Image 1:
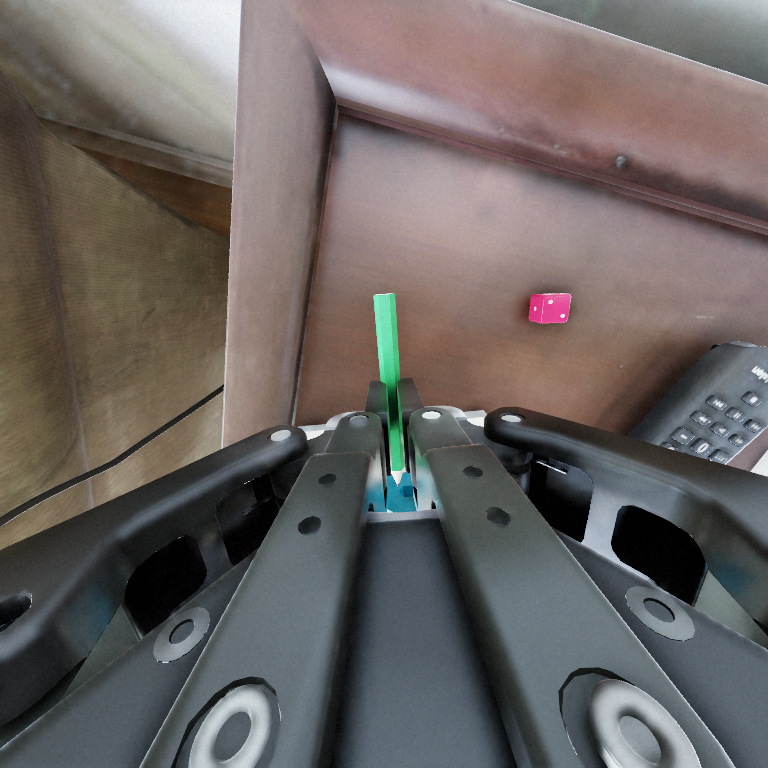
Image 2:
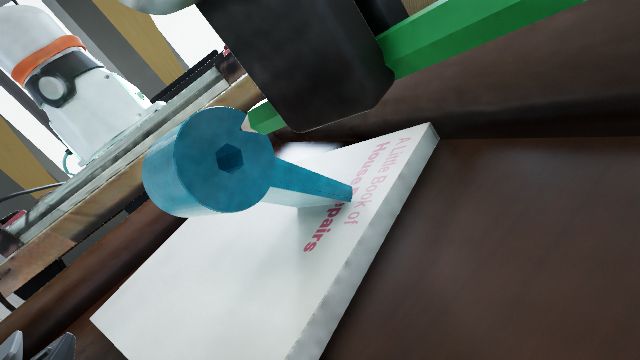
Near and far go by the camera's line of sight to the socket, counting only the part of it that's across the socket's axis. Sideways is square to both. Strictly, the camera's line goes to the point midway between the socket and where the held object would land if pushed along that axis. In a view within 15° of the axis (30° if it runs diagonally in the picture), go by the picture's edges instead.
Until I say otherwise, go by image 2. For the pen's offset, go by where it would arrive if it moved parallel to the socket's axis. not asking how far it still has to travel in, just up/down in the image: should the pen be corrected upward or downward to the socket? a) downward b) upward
a
